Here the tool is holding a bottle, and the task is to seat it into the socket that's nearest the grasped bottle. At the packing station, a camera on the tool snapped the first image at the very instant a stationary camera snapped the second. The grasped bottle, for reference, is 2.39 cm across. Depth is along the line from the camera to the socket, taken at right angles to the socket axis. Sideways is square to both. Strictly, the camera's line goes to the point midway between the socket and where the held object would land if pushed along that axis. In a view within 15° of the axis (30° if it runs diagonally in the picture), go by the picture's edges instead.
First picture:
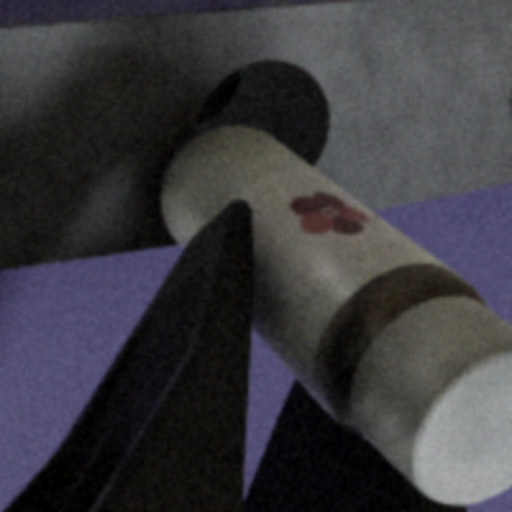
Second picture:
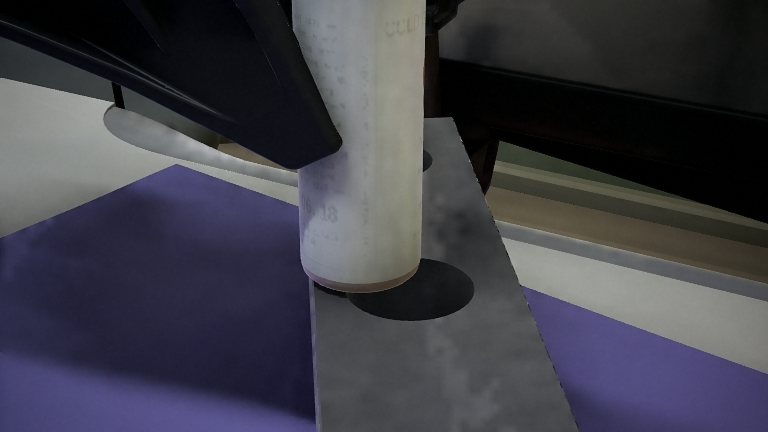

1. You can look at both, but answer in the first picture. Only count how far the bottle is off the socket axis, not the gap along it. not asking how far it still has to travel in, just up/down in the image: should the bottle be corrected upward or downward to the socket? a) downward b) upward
b
